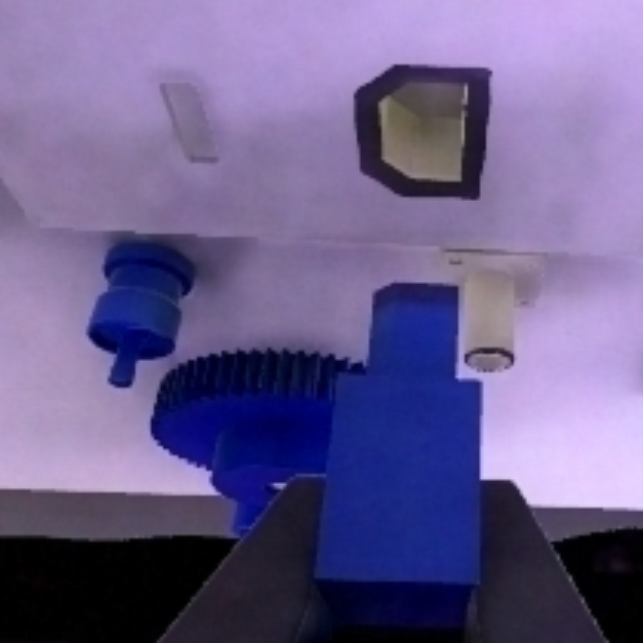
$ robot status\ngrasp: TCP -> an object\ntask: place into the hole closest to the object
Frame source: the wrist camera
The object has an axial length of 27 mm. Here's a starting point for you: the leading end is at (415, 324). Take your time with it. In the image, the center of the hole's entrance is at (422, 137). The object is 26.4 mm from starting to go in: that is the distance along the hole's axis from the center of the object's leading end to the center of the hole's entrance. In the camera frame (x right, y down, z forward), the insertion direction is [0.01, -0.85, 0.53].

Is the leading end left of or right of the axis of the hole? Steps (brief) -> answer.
Leading end at (415, 324), hole at (422, 137)
Gap along the axis ≈ 26.4 mm
Pushed straight in, it lands at (428, 126)
Its miss has a component of 5.3 px right
Scale that way ≈ 8.43 px/mm
Offset = 5.3 / 8.43 = 0.6 mm
So: Right
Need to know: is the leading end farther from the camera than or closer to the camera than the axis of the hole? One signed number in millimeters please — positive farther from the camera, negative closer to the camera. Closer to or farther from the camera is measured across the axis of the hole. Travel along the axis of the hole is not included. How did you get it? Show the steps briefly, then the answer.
Leading end at (415, 324), hole at (422, 137)
Gap along the axis ≈ 26.4 mm
Pushed straight in, it lands at (428, 126)
Its miss has a component of 11.2 px closer to the camera
Scale that way ≈ 5.62 px/mm
Offset = 11.2 / 5.62 = 2.0 mm
So: -2.0
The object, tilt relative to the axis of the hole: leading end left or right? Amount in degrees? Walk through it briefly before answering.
Leading end at (415, 324)
20 mm back along its center line: (402, 526)
If it were straight, that would be at (401, 526)
The difference has a component of 0.8 px right
At about 11.44 px/mm, that's 0.8 / 11.44 = 0.1 mm
Its rear end leans asin(0.1 / 20) = 0° that way
So: 0°
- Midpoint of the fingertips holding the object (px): (420, 496)
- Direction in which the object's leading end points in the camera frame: [0.01, -0.85, 0.53]
